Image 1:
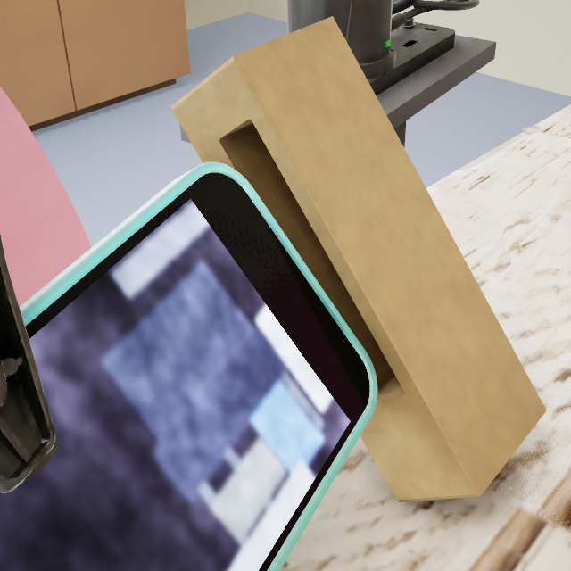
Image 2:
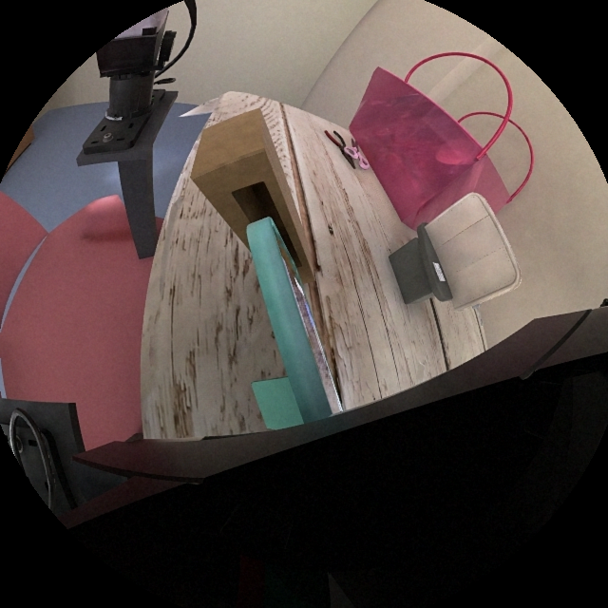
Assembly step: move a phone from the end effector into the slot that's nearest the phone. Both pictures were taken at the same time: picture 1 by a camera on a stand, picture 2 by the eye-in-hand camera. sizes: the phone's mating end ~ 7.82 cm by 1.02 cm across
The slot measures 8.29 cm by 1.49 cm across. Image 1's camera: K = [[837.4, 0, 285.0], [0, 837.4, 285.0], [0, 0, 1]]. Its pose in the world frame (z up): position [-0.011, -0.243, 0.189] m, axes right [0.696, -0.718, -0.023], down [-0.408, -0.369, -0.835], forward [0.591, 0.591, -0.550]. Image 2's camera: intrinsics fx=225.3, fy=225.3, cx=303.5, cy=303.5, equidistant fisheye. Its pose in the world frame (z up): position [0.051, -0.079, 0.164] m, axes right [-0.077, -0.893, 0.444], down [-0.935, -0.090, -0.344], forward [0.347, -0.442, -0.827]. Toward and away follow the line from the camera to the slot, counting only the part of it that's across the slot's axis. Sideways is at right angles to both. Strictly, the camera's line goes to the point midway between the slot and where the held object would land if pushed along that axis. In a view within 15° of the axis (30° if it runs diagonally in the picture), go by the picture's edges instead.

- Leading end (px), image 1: (297, 275)
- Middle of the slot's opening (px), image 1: (311, 266)
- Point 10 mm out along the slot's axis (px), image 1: (288, 283)
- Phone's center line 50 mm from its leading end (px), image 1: (195, 396)
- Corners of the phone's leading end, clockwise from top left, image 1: (214, 182), (240, 167), (377, 365), (349, 373)
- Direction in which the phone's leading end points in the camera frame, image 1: [0.46, -0.54, 0.70]
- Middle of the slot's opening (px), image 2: (275, 238)
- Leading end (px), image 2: (275, 246)
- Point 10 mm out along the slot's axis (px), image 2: (277, 253)
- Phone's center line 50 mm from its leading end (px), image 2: (304, 336)
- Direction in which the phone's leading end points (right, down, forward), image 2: [-0.30, -0.94, 0.16]
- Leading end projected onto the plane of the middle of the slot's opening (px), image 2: (274, 238)
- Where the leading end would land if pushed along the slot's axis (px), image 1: (310, 266)

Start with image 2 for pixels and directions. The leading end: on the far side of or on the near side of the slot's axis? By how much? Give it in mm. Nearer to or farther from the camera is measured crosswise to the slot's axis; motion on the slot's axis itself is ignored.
Near side, 0.1 mm

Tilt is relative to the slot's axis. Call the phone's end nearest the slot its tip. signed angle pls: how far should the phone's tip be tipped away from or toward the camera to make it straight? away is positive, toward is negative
+7°

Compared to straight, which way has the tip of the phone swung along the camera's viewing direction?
Toward the camera

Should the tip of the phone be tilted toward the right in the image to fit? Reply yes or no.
yes

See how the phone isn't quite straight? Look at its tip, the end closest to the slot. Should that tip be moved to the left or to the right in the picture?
Right

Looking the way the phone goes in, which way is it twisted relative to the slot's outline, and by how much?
Clockwise, 2°

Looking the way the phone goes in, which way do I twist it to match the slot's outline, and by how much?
Counterclockwise, 2°

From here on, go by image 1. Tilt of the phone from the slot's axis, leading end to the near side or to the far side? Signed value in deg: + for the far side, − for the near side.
5

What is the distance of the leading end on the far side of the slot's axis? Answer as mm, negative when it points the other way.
0.2
